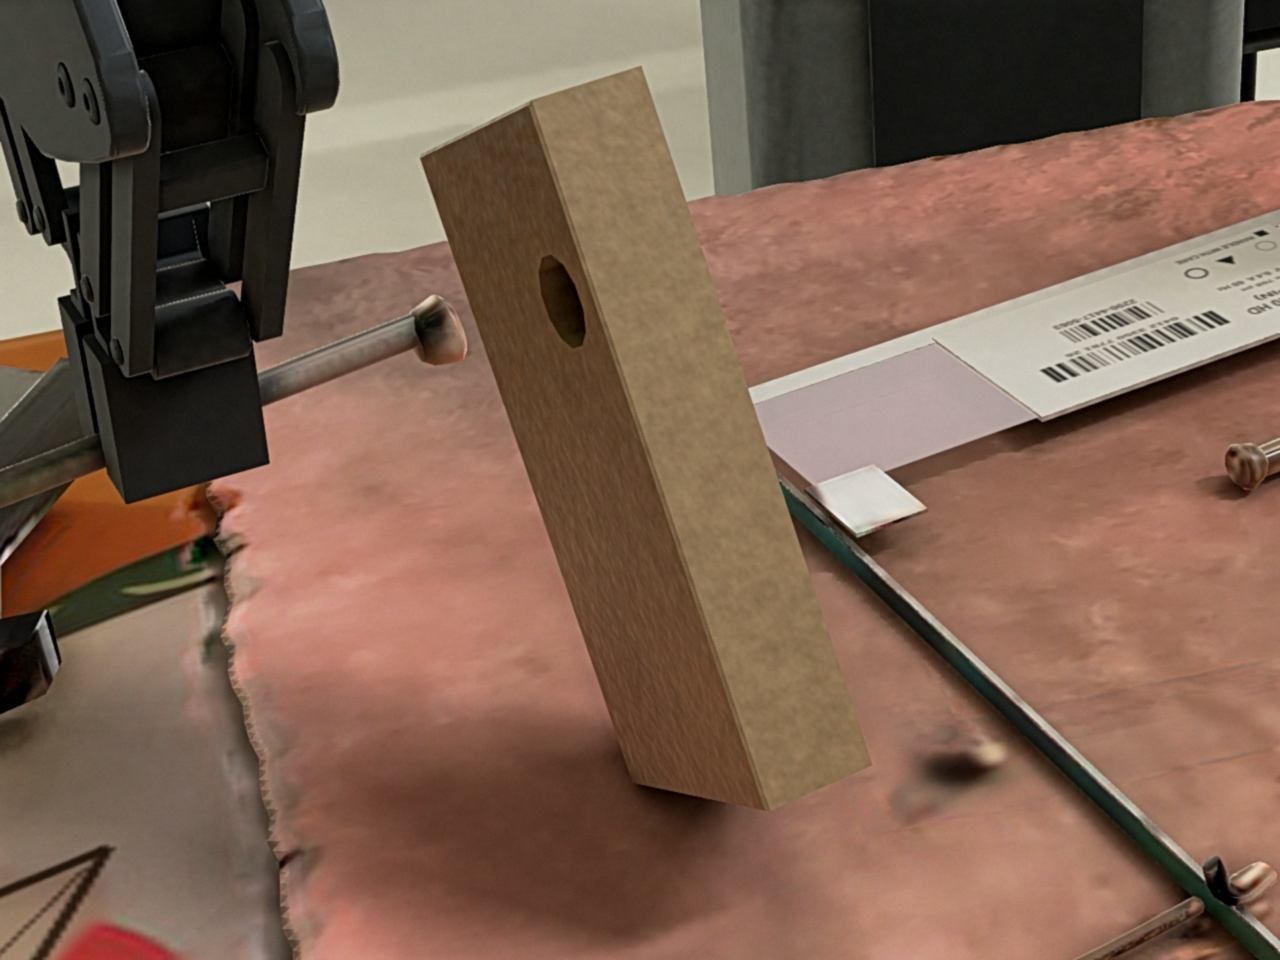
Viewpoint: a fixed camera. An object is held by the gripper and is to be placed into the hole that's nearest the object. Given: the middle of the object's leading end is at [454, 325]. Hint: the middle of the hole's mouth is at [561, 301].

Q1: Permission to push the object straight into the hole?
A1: Not yet. Swing the object's rear end 2° up in the image and 4° closer to the camera, pivoting on its leading end. Move the object 0.0016 m down in the image and 0.0075 m farther from the camera. Then slide it straight in.
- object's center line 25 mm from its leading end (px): [273, 396]
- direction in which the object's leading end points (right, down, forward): [0.88, -0.37, 0.29]
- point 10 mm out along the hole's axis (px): [494, 325]
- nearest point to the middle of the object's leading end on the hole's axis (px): [441, 343]
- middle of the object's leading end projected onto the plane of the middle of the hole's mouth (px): [577, 283]
